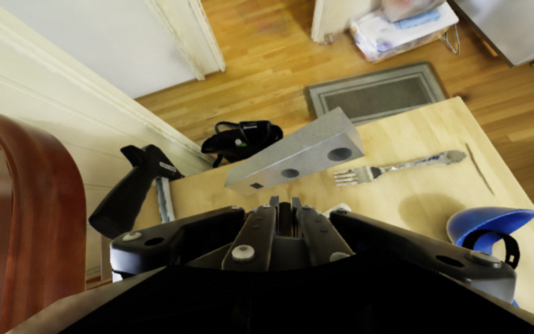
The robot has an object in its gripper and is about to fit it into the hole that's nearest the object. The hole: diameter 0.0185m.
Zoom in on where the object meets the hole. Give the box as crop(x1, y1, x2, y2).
crop(220, 150, 330, 260)
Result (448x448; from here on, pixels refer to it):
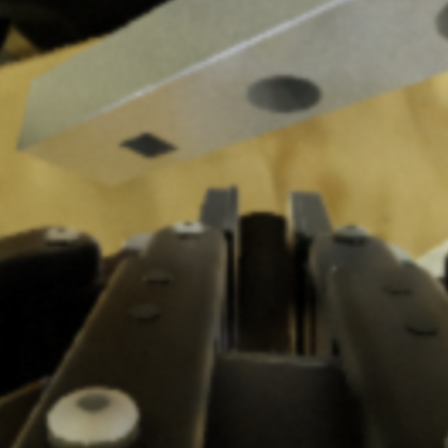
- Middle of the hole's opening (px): (283, 95)
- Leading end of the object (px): (263, 224)
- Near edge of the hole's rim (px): (284, 76)
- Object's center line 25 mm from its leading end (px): (262, 337)
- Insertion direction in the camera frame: [0.08, -0.86, 0.51]
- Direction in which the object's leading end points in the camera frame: [0.08, -0.73, 0.68]
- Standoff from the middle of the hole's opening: 31.6 mm
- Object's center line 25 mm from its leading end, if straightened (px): (260, 344)
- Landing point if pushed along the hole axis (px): (265, 99)
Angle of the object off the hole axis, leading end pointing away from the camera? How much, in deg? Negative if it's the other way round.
12
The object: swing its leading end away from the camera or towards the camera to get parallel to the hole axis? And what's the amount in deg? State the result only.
Towards, 12°
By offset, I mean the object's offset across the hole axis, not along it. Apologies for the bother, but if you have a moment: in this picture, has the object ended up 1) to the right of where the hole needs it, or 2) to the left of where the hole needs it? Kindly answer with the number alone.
2
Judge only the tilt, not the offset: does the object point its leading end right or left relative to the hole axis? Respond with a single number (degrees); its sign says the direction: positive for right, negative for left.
-1
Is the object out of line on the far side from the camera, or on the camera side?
On the far side from the camera, 2.6 mm.
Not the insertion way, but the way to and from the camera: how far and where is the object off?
2.6 mm too far from the camera
